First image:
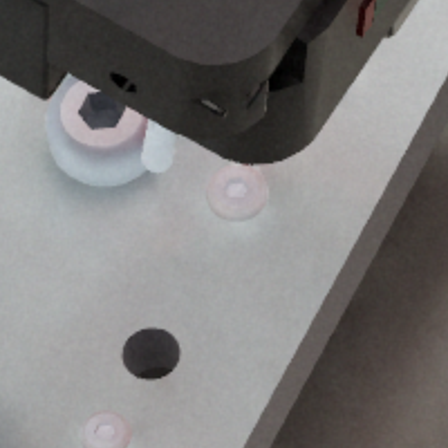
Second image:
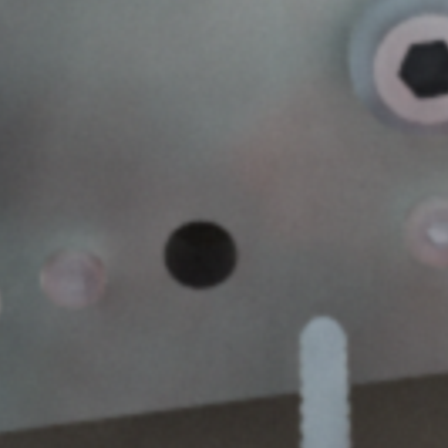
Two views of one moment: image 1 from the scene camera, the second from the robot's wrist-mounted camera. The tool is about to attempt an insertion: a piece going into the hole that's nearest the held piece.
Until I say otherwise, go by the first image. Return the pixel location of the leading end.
(156, 160)
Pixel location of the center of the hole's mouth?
(151, 353)
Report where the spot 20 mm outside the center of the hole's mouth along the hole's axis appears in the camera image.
(134, 263)
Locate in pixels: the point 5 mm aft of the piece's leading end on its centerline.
(160, 141)
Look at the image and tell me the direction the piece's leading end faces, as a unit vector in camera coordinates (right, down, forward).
[-0.02, 0.33, 0.94]
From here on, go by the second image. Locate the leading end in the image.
(322, 332)
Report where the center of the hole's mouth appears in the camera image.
(200, 255)
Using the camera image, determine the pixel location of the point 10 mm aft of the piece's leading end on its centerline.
(325, 424)
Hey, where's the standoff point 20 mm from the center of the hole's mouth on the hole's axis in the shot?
(187, 363)
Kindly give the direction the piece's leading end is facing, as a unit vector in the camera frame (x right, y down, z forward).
[-0.03, -0.44, 0.90]
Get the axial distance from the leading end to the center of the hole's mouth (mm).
22.9 mm
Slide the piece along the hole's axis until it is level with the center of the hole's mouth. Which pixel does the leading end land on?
(317, 212)
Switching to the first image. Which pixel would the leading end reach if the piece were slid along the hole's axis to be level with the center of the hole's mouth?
(174, 267)
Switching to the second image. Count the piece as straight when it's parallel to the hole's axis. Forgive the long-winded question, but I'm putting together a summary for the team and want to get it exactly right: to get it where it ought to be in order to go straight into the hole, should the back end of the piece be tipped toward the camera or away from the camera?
Toward
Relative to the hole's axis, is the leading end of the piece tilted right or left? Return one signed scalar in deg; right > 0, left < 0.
-0.5
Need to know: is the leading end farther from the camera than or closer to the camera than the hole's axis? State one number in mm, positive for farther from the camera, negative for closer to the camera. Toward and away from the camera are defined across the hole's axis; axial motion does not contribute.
-4.2
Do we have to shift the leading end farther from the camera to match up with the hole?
yes
